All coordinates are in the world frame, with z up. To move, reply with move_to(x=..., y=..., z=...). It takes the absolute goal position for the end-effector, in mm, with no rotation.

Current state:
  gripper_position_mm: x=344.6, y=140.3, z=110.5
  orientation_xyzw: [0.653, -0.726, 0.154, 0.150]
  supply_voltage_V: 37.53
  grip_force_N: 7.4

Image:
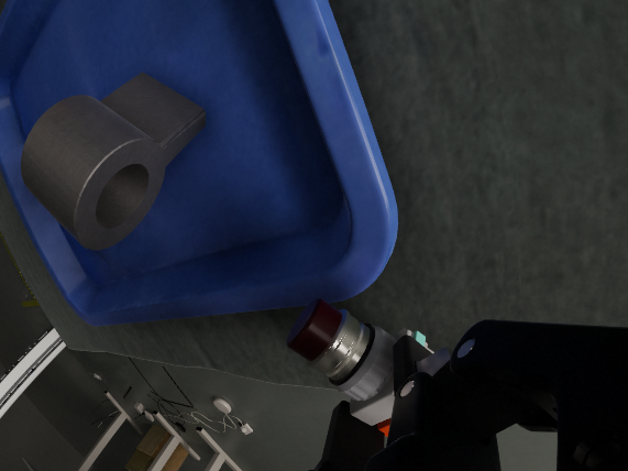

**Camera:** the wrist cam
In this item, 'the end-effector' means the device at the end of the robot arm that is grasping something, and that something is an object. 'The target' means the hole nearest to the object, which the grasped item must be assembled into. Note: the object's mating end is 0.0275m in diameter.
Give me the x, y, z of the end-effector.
x=344.6, y=140.3, z=110.5
